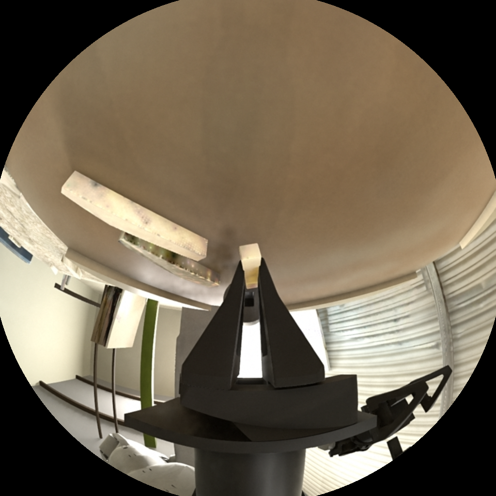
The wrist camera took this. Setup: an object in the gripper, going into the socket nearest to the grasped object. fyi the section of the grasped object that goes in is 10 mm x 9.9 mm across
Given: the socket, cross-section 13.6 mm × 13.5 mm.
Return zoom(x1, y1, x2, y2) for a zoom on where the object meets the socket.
zoom(210, 220, 310, 320)
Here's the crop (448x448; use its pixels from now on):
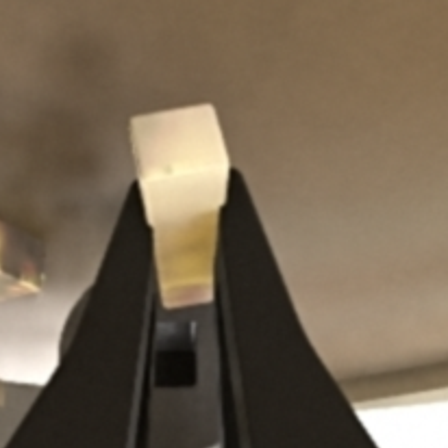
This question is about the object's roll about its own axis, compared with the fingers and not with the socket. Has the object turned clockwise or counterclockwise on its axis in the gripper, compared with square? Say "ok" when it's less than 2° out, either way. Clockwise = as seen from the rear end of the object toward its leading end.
Counterclockwise
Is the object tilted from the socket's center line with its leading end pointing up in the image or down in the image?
Down
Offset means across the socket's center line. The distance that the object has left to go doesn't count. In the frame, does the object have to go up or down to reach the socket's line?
It has to go down in the frame.
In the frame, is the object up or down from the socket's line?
It's up from the line in the frame.
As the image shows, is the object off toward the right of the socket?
Yes
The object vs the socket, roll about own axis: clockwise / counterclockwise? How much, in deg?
12° counterclockwise
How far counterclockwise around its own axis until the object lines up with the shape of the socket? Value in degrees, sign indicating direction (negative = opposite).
-12
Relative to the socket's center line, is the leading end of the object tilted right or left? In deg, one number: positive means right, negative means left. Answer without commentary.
+1
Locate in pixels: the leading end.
[184, 281]
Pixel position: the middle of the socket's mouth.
[163, 354]
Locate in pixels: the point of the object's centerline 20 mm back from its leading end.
[183, 233]
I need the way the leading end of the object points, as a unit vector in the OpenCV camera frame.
[0.03, 0.55, 0.84]
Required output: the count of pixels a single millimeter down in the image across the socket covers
4.9
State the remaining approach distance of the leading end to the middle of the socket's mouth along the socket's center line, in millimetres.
Hard to tell when looking along the axis: probably 15 to 31 mm. A look from the side would help.
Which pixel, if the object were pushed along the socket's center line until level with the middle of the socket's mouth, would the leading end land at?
[184, 315]
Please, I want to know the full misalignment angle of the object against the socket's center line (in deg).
3
